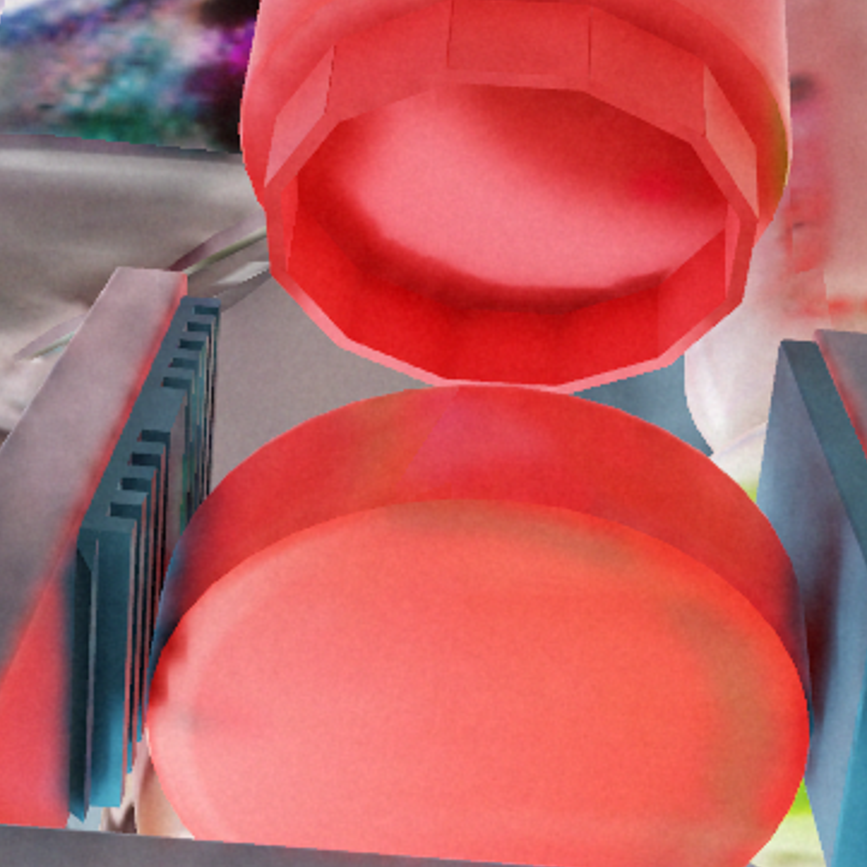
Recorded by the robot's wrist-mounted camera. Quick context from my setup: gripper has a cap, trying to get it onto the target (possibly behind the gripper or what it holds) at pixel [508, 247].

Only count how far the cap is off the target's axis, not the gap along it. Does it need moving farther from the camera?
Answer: No.
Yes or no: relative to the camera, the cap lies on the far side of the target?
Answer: Yes
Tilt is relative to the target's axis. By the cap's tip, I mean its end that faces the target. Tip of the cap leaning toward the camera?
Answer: No
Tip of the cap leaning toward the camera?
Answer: No
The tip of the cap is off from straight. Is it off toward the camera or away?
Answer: away
